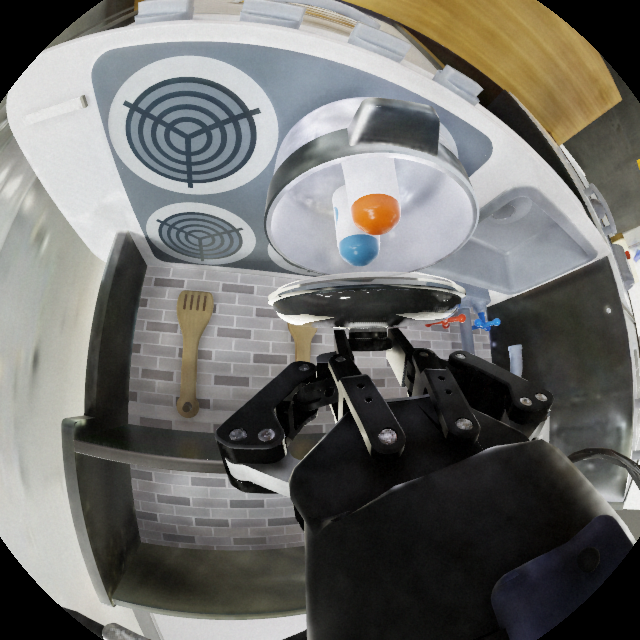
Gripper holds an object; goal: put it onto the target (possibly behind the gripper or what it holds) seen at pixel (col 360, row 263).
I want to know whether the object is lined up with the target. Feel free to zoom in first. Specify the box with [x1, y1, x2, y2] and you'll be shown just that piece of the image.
[220, 130, 490, 400]
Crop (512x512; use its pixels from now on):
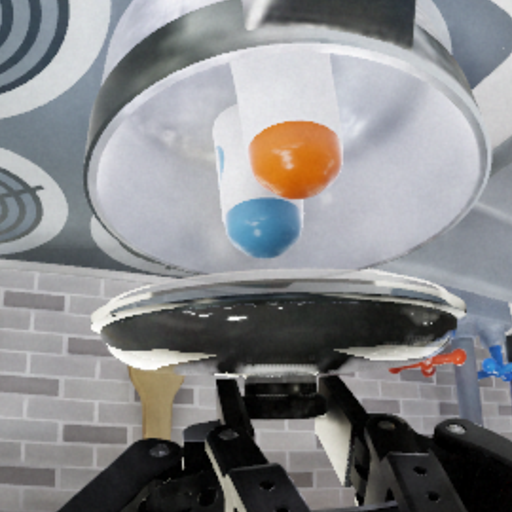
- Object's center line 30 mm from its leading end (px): (280, 402)
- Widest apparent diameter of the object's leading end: 345 px
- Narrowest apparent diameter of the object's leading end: 64 px
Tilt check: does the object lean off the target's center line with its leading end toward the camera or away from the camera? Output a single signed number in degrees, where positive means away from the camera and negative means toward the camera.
-11.1
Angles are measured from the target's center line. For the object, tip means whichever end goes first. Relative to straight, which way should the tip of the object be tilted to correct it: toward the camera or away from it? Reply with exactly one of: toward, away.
away
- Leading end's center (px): (278, 311)
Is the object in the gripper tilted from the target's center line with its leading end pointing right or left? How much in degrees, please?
Right, 1.5 deg
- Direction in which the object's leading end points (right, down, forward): [-0.01, -1.00, 0.08]
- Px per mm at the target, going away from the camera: 1.3
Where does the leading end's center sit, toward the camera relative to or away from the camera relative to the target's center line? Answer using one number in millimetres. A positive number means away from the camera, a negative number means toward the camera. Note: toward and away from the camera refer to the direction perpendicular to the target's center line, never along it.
-1.9
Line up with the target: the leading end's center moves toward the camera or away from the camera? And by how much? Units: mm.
Away, 1.9 mm
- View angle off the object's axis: 80.4 deg
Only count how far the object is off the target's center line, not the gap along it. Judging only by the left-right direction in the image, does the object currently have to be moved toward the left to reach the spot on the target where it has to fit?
Yes
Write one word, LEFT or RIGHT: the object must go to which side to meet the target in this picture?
LEFT
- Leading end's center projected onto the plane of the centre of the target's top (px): (273, 249)
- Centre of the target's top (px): (265, 252)
